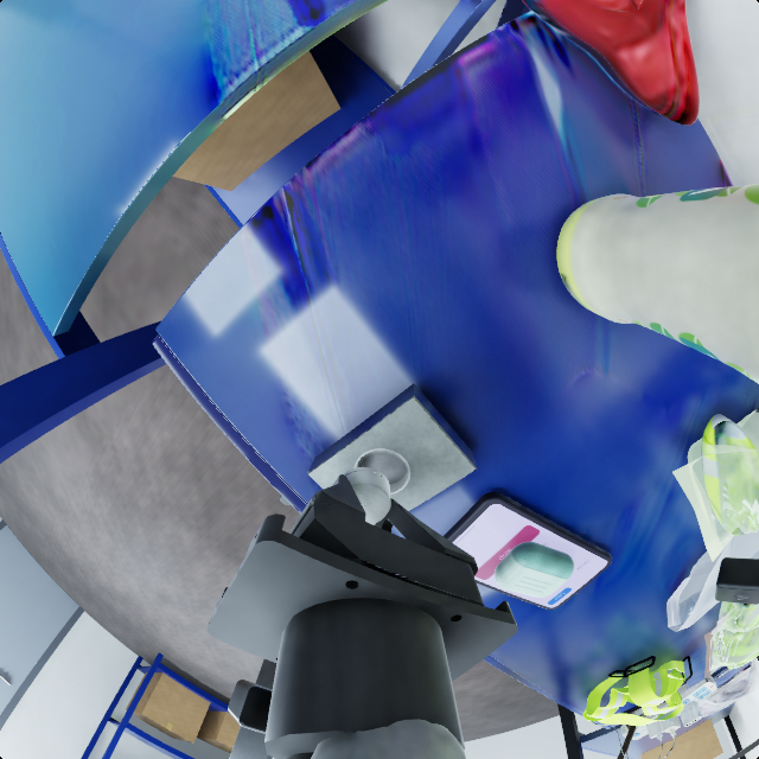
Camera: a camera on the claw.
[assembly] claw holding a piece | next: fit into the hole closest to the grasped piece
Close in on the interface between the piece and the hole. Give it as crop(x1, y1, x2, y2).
crop(310, 410, 460, 560)
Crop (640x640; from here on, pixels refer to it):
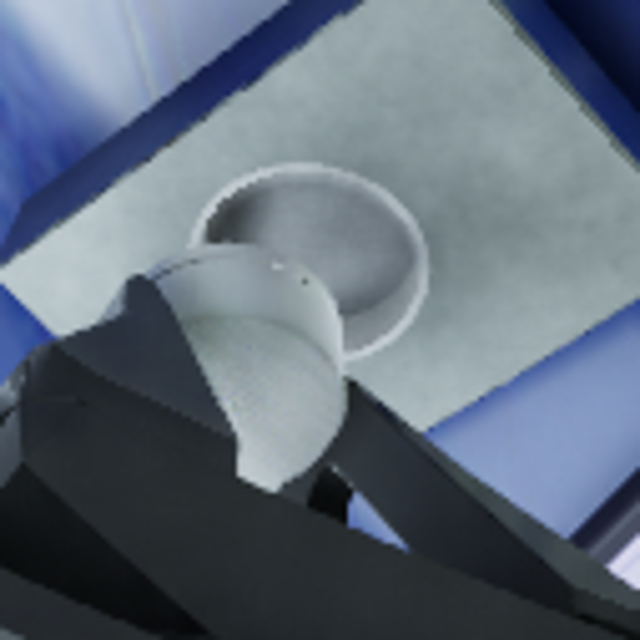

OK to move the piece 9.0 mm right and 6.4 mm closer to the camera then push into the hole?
Not yet. Tilt the piece's back end 7° left, pivoting on its leading end. Then make that move, and guide it straight in.
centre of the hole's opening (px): (307, 268)
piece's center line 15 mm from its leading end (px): (228, 404)
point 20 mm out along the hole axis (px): (294, 353)
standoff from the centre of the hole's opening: 10.8 mm
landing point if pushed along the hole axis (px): (238, 293)
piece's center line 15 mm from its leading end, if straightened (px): (214, 405)
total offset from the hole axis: 11.1 mm
